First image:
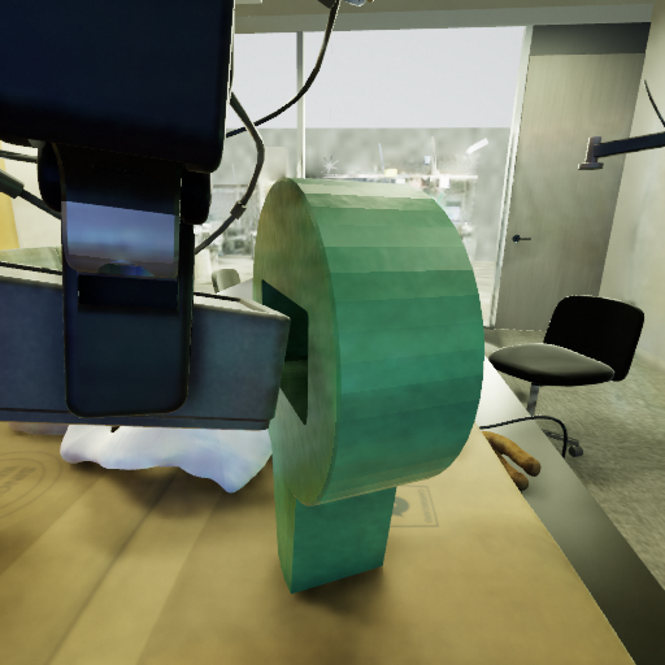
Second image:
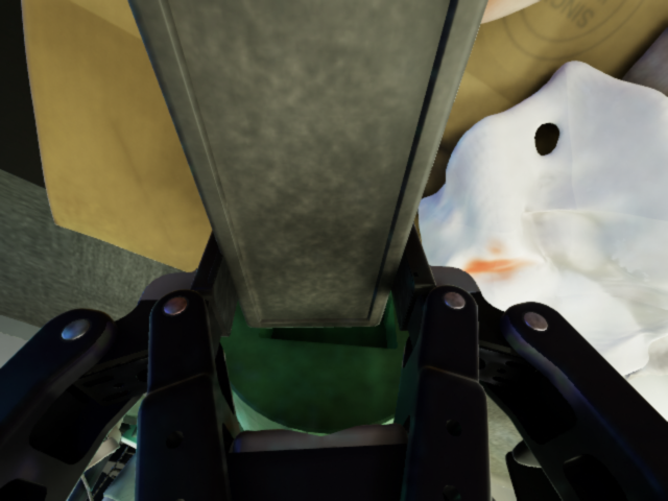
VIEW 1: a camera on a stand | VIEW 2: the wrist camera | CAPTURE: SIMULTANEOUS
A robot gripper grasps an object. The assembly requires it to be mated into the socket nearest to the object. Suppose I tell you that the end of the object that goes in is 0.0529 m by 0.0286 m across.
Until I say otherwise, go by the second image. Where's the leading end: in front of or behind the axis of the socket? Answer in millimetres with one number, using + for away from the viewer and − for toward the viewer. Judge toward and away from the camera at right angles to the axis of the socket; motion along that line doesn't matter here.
+1.4

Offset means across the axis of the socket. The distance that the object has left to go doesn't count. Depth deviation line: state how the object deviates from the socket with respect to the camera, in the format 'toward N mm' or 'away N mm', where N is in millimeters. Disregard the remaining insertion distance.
away 1.4 mm
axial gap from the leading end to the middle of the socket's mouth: 7.2 mm
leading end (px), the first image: (262, 353)

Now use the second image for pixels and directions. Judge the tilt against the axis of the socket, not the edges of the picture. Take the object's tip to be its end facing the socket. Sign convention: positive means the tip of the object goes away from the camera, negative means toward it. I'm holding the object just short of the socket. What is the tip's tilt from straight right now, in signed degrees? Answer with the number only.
12
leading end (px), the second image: (314, 298)
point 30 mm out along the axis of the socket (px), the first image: (179, 350)
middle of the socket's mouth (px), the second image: (330, 312)
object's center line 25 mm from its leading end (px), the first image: (171, 343)
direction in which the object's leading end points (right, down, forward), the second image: [-0.04, 0.65, 0.75]
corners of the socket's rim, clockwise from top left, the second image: (275, 282), (391, 291), (397, 349), (257, 337)
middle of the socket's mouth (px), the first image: (280, 342)

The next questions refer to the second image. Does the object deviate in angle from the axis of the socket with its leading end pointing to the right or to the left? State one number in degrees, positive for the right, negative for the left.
0

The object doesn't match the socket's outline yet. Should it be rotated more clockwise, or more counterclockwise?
It should be rotated more clockwise.

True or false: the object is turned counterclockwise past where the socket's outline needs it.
True
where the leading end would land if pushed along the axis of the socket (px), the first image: (286, 351)
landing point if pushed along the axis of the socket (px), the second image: (314, 310)
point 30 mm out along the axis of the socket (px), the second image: (332, 260)

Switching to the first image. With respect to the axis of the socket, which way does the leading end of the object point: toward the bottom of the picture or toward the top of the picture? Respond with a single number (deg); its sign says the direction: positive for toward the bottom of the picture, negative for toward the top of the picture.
+11

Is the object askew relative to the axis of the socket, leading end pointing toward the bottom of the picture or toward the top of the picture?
down
